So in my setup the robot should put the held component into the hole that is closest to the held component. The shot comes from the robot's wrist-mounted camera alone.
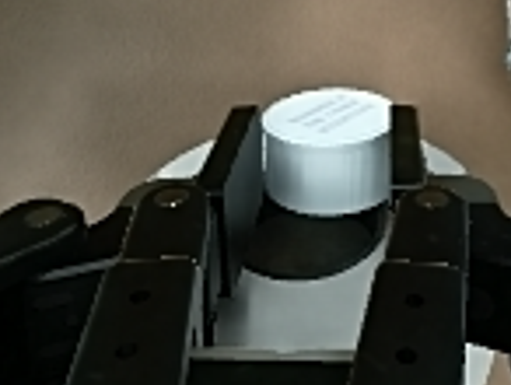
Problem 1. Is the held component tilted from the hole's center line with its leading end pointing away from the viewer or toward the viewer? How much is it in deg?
7.9° toward

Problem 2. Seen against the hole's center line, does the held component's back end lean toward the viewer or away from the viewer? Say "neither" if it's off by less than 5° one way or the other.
Away
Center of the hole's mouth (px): [305, 220]
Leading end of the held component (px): [333, 179]
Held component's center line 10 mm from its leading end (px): [331, 137]
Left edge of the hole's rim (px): [231, 225]
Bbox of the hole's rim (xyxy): [230, 176, 377, 274]
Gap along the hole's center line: 9.0 mm
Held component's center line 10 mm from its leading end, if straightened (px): [332, 140]
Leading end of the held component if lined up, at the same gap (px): [303, 186]
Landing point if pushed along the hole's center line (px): [334, 212]
